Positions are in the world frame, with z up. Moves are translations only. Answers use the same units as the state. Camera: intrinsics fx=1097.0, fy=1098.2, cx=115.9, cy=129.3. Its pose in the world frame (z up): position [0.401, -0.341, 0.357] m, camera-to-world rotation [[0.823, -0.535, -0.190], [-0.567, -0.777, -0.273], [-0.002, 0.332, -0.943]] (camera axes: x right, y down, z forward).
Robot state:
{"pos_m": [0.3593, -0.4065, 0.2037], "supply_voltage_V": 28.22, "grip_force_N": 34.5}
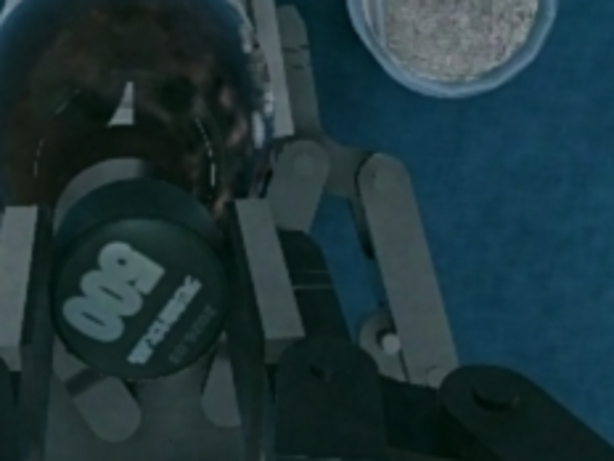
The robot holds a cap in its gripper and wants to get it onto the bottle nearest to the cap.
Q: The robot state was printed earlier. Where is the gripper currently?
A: [0.3593, -0.4065, 0.2037]
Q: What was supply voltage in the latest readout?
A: 28.22 V
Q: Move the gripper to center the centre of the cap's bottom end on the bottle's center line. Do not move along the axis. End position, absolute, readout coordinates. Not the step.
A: [0.3599, -0.4024, 0.2037]
